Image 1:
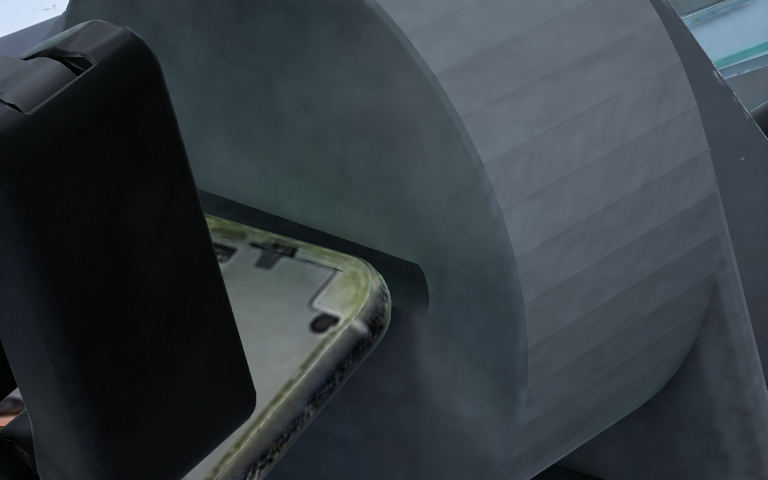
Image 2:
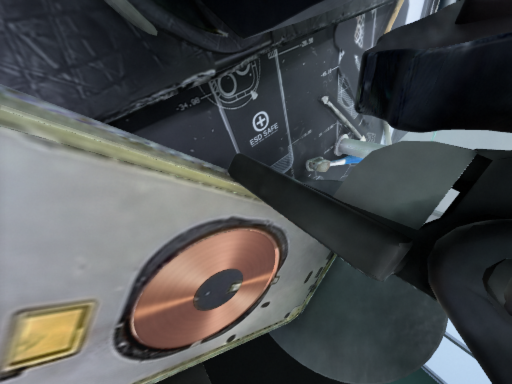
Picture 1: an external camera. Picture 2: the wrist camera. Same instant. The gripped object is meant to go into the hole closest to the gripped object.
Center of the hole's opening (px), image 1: (268, 237)
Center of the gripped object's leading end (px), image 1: (250, 233)
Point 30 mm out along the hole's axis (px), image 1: (135, 304)
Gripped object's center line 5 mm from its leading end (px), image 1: (232, 252)
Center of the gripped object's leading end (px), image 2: (321, 269)
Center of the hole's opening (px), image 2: (318, 268)
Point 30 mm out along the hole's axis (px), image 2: (308, 281)
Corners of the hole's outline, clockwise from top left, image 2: (342, 213), (357, 221), (295, 322), (283, 311)
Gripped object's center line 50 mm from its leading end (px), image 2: (267, 276)
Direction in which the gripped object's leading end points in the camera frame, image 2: [0.73, 0.23, 0.65]
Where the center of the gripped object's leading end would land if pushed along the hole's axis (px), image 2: (321, 268)
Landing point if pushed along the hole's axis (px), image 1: (261, 227)
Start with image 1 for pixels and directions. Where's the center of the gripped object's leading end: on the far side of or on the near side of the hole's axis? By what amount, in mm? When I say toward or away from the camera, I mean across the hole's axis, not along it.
Far side, 0.6 mm
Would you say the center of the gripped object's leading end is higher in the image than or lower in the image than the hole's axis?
Higher
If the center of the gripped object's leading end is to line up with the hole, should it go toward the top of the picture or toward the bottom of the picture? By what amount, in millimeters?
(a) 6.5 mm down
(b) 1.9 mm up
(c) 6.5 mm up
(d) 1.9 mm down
d
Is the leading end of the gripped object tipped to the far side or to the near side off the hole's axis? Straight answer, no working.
Near side
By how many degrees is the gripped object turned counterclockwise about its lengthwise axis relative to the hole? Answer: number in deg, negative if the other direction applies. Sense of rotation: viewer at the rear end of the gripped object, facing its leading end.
-1
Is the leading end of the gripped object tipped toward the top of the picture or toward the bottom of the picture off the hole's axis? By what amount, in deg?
Up, 18°
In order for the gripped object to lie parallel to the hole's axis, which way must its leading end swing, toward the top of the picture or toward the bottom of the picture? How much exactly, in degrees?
Down, 18°
